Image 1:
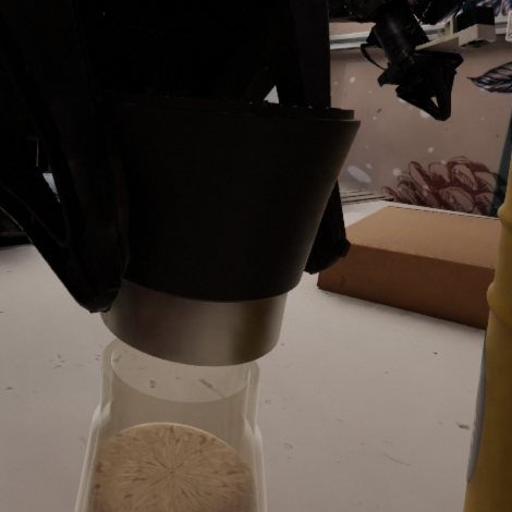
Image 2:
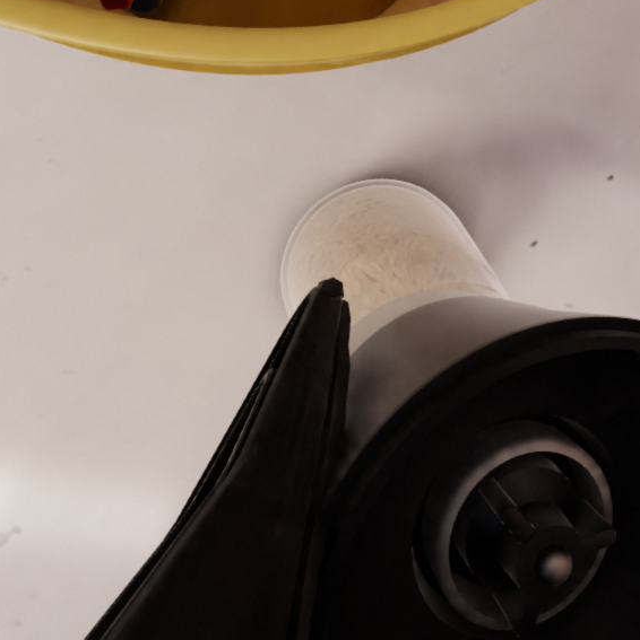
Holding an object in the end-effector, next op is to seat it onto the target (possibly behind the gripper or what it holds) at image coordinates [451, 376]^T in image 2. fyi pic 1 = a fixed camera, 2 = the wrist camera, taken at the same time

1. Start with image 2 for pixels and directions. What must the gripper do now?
Swing the object's back end 2° left and 4° down in the image, pivoting on its leading end. Move the object 7 mm right and 2 mm up in the image. Then slide it straight on.
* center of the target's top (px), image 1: [179, 361]
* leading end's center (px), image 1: [187, 314]
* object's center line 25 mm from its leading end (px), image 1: [198, 224]
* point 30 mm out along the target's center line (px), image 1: [186, 247]
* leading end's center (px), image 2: [433, 411]
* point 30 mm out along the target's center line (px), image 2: [504, 452]
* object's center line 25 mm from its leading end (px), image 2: [481, 473]
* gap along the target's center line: 10 mm
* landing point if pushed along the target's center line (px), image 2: [420, 389]
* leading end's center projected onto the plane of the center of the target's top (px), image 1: [185, 349]
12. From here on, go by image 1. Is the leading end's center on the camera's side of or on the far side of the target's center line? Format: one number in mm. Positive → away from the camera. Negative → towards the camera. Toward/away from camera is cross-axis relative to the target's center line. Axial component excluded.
+7
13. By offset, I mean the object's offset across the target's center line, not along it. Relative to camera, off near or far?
Far
